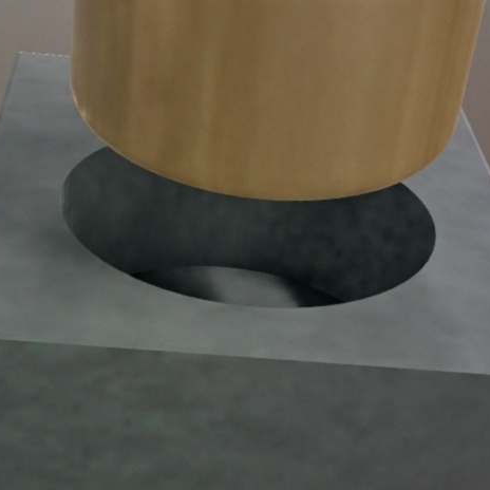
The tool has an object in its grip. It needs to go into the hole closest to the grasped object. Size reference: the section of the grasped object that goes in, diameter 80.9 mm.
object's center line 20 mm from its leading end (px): (272, 12)
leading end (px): (261, 99)
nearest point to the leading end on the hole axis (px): (261, 92)
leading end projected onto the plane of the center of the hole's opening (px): (246, 215)
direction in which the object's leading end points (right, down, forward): [-0.07, 0.81, 0.59]
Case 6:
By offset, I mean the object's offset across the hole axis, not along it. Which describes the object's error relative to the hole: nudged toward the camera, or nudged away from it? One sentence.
It's nudged toward the camera.
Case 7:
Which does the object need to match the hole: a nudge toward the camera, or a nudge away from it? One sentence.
It needs a nudge away from the camera.
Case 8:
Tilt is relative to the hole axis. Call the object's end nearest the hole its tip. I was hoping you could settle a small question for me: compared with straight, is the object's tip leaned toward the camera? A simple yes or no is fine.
No
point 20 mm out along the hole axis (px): (257, 125)
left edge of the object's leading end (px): (73, 77)
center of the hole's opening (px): (247, 207)
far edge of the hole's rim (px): (257, 131)
